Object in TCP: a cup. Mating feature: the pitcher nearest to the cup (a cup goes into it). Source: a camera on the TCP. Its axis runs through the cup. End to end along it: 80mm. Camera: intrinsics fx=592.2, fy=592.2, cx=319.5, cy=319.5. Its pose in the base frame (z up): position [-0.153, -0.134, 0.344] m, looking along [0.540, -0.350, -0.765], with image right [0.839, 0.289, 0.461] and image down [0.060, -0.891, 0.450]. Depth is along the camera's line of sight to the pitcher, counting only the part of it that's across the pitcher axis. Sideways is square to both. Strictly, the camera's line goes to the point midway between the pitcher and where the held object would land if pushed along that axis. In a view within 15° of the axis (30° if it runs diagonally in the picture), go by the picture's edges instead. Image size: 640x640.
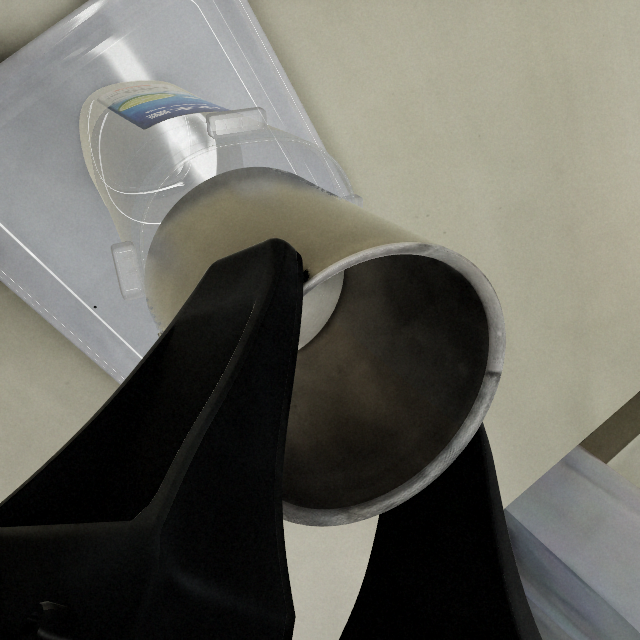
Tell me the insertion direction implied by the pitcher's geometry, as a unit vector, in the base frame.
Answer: [0.00, 0.00, -1.00]
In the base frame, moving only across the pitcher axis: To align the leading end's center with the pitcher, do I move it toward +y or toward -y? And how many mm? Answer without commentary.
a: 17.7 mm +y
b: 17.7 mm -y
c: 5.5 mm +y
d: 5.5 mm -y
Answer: c
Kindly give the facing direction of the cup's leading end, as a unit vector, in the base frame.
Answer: [0.04, -0.05, -1.00]
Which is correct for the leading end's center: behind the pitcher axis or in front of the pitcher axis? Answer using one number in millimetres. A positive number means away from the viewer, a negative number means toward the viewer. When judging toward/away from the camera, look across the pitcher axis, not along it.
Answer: -0.2
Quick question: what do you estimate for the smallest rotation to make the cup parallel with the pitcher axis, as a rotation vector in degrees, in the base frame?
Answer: [3, 2, 0]
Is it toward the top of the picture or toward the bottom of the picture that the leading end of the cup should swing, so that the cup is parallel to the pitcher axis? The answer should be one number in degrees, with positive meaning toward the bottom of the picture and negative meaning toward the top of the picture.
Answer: -1
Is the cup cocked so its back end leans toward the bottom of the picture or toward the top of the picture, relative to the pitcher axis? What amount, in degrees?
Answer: 1 degree up
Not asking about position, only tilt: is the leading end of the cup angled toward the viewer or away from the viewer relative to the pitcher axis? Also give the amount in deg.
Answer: 4 degrees away
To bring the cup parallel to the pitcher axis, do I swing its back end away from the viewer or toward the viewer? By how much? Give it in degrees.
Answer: 4 degrees away
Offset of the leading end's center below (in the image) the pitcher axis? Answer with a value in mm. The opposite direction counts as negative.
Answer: 6.7
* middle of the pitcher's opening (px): (259,253)
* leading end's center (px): (252,274)
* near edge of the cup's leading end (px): (176,200)
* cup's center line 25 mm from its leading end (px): (282,302)
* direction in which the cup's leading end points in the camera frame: [-0.44, -0.40, 0.80]
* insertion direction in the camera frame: [-0.46, -0.45, 0.77]
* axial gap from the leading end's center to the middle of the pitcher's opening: 6.4 mm
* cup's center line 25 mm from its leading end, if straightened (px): (284,307)
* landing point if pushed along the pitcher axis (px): (245,266)
